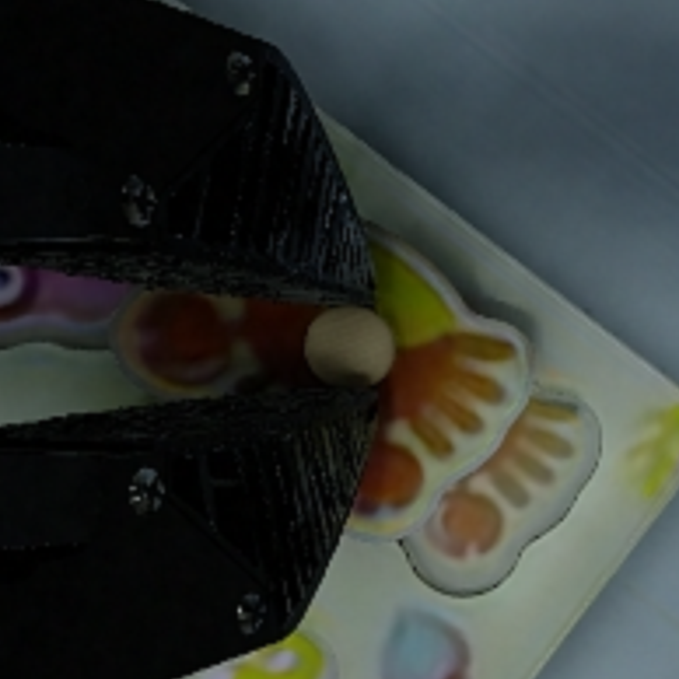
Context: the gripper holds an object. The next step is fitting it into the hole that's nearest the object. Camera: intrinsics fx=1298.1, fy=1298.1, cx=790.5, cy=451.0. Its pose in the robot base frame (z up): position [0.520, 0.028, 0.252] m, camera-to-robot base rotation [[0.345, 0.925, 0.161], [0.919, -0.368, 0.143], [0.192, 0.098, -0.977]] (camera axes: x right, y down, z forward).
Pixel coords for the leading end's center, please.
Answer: (332, 353)
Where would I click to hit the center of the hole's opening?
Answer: (421, 431)
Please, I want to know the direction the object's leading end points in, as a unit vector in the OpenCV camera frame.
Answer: [-0.37, -0.09, 0.93]
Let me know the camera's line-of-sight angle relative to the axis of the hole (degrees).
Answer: 7
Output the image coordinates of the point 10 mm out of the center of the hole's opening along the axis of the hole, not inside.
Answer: (416, 436)
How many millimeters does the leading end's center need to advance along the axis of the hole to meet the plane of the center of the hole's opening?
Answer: Can't tell exactly from nearly end-on: about 7 to 32 mm. A look from the side would help.
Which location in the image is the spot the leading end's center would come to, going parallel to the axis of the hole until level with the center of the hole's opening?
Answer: (354, 350)
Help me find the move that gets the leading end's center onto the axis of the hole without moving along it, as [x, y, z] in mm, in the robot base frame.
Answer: [18.0, 5.3, 0.0]
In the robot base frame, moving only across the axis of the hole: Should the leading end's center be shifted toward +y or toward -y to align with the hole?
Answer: +y
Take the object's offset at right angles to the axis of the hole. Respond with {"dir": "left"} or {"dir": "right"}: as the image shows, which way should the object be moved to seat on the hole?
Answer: {"dir": "right"}
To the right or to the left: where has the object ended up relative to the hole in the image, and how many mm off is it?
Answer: To the left, 11 mm
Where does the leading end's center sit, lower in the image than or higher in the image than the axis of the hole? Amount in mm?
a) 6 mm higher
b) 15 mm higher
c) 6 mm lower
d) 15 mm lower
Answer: b
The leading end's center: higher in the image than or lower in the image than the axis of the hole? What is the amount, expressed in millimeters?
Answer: 15 mm higher
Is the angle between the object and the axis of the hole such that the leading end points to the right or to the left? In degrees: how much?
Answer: 11 degrees left
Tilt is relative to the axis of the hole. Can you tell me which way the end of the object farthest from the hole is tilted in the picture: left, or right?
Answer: Right
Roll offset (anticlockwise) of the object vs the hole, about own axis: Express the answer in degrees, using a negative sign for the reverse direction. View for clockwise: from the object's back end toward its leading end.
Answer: -1
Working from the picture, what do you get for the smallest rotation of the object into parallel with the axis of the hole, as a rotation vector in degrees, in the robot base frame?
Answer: [10, -4, 0]
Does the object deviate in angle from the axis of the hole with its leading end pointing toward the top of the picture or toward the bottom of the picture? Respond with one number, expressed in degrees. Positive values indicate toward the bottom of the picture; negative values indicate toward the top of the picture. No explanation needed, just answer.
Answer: 0
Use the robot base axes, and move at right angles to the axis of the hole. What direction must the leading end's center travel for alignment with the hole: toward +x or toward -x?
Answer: +x
